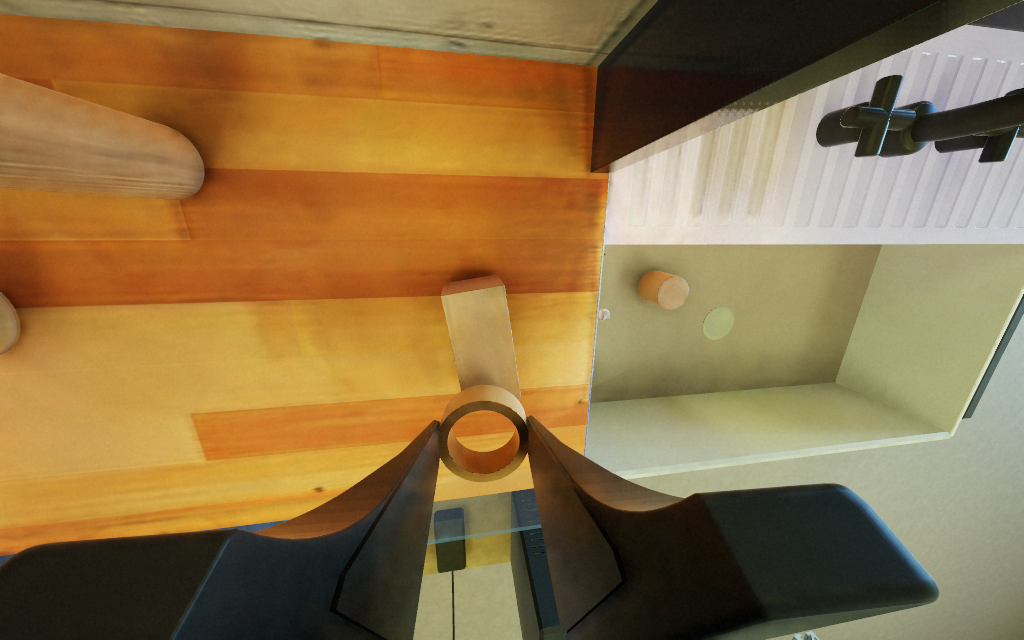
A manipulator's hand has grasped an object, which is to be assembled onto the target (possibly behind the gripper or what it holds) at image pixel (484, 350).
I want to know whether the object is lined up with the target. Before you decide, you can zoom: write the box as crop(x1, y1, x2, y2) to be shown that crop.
crop(260, 250, 590, 580)
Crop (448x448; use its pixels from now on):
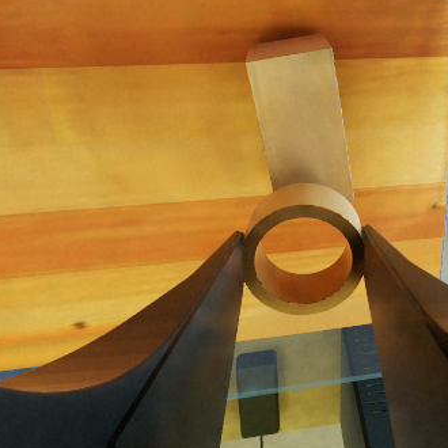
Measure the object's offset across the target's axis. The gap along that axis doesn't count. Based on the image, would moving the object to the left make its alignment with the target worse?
Yes
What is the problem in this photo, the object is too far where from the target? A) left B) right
A
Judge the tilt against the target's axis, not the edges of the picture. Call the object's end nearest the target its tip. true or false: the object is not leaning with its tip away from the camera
false
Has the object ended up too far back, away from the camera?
Yes
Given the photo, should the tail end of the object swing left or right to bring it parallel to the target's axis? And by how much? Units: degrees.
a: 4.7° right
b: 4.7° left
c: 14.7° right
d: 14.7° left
a
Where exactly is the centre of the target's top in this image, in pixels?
x=304, y=137
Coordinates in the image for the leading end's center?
x=304, y=235
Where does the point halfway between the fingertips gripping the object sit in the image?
x=300, y=236
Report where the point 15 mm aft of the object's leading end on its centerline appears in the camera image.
x=303, y=261
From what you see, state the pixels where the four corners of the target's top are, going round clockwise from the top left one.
x=244, y=61, x=332, y=46, x=355, y=202, x=278, y=218
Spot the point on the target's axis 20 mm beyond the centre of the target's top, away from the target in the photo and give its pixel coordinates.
x=309, y=162
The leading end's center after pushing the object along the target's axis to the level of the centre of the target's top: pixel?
x=301, y=216
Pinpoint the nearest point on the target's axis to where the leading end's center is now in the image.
x=307, y=151
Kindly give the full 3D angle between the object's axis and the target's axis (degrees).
6.4°
